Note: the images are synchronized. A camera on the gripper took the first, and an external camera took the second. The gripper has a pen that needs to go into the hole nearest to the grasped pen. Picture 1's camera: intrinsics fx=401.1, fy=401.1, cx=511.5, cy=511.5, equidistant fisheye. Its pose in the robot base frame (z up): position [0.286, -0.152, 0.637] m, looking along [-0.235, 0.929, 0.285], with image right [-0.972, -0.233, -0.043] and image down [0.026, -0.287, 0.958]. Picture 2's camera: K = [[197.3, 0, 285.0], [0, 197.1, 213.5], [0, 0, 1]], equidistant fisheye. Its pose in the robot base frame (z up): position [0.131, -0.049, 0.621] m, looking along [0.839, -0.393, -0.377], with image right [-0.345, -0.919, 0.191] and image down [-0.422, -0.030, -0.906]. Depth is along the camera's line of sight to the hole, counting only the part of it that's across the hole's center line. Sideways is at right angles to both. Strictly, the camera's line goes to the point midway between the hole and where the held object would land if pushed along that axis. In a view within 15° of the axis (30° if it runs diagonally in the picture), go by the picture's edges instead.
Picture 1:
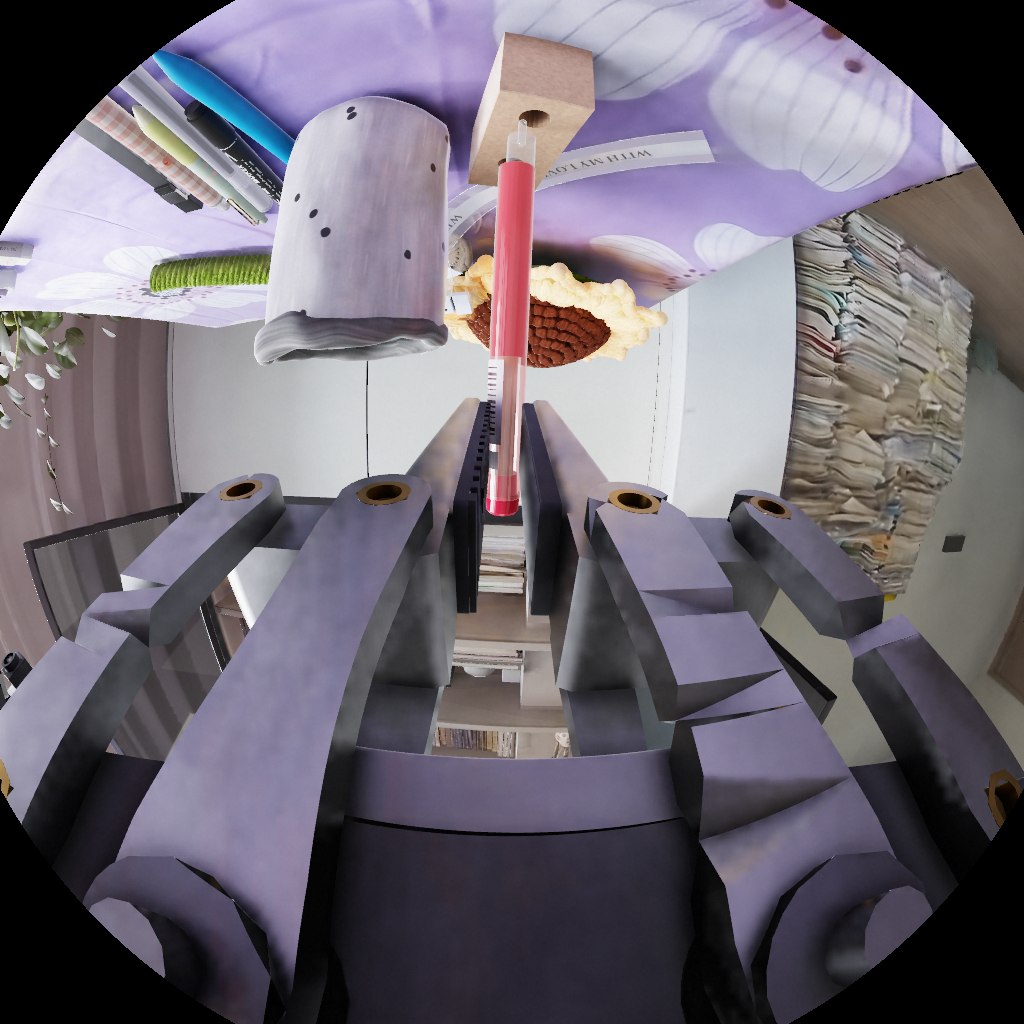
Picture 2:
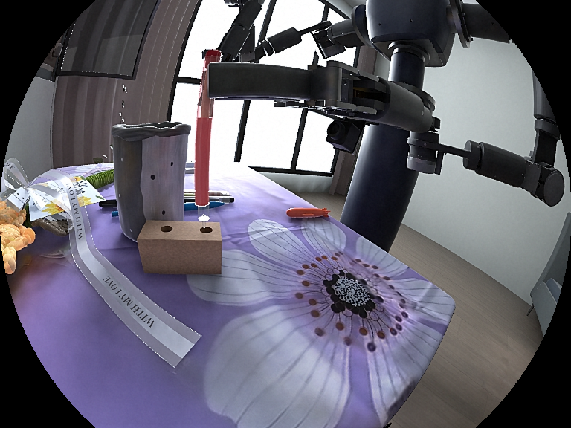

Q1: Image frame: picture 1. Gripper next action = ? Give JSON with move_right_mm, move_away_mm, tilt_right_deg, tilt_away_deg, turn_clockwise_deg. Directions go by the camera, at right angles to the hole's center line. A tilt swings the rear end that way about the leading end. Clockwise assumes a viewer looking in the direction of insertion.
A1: {"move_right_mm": 3.5, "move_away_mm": -0.6, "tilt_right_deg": 0, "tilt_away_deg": -4, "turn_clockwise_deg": 0}
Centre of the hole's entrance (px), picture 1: (535, 119)
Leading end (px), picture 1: (522, 119)
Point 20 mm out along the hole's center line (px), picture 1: (533, 168)
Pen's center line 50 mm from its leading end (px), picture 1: (515, 263)
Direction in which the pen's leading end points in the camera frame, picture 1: [0.04, -0.94, -0.34]
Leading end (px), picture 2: (204, 227)
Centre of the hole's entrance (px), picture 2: (206, 229)
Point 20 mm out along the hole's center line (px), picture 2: (206, 204)
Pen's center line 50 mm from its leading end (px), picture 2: (203, 159)
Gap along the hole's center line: 0.1 mm
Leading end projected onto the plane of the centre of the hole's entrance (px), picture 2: (204, 227)
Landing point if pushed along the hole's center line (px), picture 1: (522, 119)
